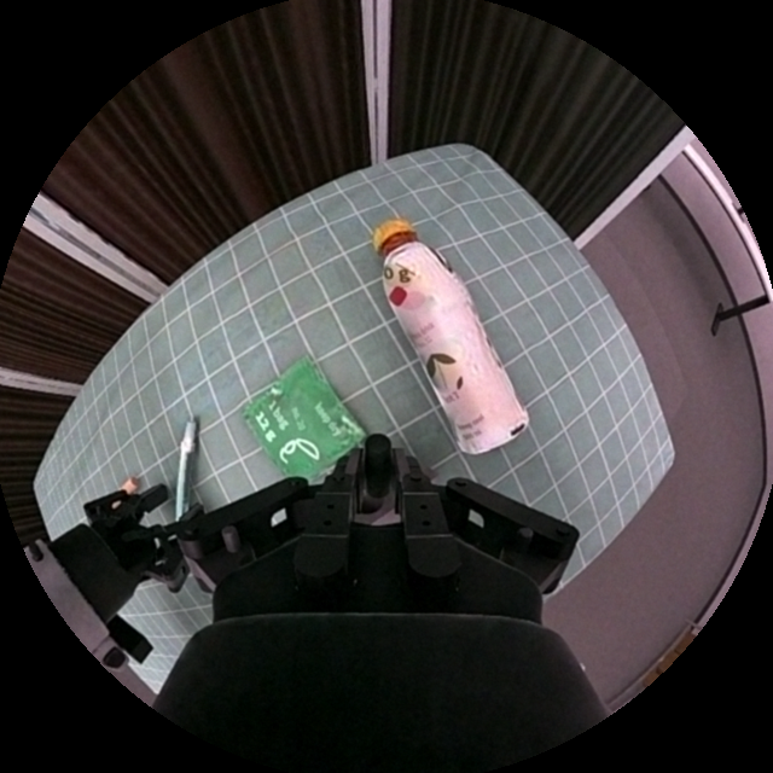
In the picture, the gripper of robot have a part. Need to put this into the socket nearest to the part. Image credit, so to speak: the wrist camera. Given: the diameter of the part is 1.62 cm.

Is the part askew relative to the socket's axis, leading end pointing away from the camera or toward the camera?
away
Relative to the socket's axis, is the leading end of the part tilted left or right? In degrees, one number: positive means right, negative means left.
-1
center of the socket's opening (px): [367, 501]
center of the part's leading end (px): [378, 487]
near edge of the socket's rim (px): [367, 514]
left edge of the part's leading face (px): [365, 488]
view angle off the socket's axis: 41 degrees
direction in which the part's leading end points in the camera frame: [-0.02, 0.82, 0.57]
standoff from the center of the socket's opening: 13.6 mm
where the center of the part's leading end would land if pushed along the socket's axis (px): [378, 501]
